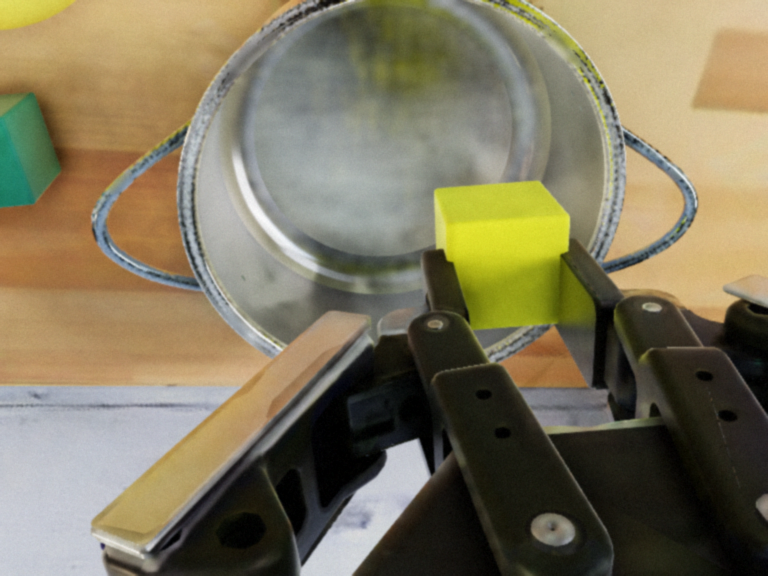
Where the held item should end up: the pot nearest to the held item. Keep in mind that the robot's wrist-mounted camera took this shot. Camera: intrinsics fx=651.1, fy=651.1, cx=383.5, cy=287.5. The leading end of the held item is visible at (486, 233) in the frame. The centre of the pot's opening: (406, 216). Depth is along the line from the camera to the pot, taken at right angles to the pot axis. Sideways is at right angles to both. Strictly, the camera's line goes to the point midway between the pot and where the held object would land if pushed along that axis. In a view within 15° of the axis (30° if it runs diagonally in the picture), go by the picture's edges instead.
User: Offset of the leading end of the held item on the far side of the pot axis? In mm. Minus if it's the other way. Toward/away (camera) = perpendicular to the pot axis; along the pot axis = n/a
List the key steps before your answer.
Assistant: Leading end at (486, 233), pot at (406, 216)
Gap along the axis ≈ 11.7 mm
Pushed straight in, it lands at (477, 215)
Its miss has a component of 25.7 px further from the camera
Scale that way ≈ 2.98 px/mm
Offset = 25.7 / 2.98 = 8.6 mm
Answer: 8.6
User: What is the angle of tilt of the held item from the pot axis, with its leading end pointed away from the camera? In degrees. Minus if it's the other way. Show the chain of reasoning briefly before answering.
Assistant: Leading end at (486, 233)
20 mm back along its center line: (500, 261)
If it were straight, that would be at (505, 269)
The difference has a component of 8.6 px nearer to the camera
At about 3.23 px/mm, that's 8.6 / 3.23 = 2.7 mm
Its rear end leans asin(2.7 / 20) = 8° that way, so its leading end points further from the camera
Answer: 8
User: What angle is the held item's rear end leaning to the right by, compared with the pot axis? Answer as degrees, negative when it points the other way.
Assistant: -1
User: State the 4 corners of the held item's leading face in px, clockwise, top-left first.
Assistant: (433, 187), (540, 179), (536, 276), (437, 283)
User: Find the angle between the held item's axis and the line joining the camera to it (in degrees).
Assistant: 24
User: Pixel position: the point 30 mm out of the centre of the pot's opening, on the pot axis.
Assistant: (422, 268)
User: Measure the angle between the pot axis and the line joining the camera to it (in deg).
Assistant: 27
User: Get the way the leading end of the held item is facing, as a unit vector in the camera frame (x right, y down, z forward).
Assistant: [-0.03, -0.44, 0.90]
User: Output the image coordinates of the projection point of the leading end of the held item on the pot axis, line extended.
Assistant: (412, 235)
